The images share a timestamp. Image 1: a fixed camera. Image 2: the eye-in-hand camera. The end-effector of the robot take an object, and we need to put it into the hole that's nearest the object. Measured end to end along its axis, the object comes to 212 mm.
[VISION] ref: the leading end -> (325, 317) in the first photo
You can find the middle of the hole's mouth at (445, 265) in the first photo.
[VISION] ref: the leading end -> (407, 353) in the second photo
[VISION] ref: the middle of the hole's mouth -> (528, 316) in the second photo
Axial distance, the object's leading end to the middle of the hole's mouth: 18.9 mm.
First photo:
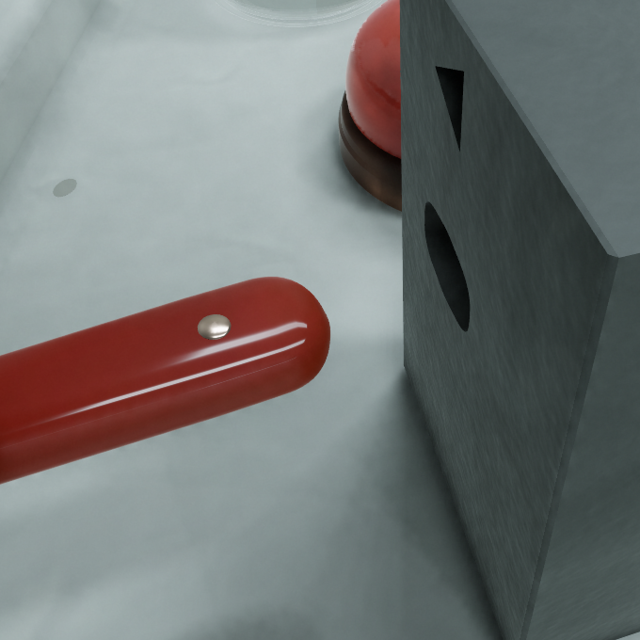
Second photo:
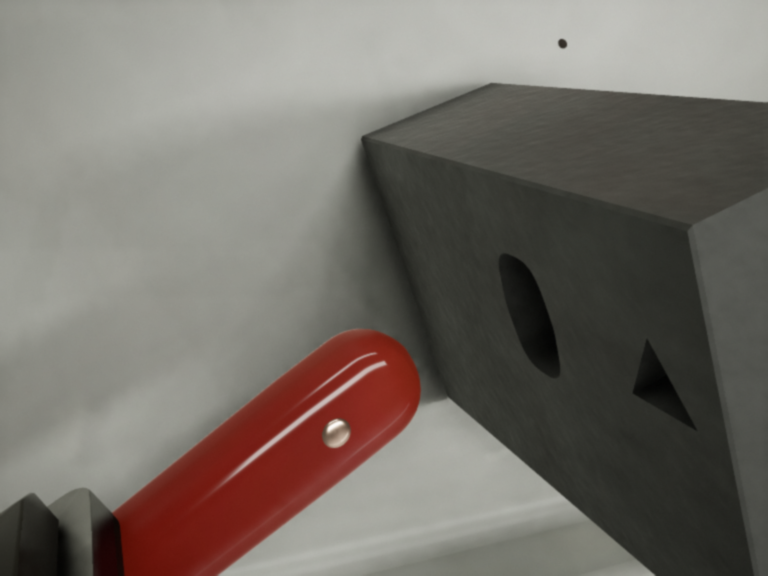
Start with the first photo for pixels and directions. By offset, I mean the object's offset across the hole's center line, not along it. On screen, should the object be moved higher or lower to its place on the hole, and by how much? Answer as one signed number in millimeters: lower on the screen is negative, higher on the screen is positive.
+4 mm
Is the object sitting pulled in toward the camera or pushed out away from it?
Pushed out away from the camera, 5 mm.
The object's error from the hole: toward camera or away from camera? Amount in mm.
Away from camera, 5 mm.
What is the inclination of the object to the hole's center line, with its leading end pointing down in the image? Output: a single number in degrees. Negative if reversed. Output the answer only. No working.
-3.8
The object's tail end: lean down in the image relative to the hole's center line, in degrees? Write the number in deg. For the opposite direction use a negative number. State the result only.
3.8
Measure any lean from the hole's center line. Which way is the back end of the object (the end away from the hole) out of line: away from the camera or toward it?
Toward it
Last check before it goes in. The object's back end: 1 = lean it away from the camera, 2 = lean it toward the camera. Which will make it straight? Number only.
1
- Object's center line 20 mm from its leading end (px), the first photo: (194, 357)
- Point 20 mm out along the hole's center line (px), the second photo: (417, 371)
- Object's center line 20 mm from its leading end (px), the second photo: (306, 433)
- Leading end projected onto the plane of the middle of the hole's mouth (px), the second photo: (509, 303)
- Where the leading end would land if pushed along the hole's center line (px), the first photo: (444, 290)
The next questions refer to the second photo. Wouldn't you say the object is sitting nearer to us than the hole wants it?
No
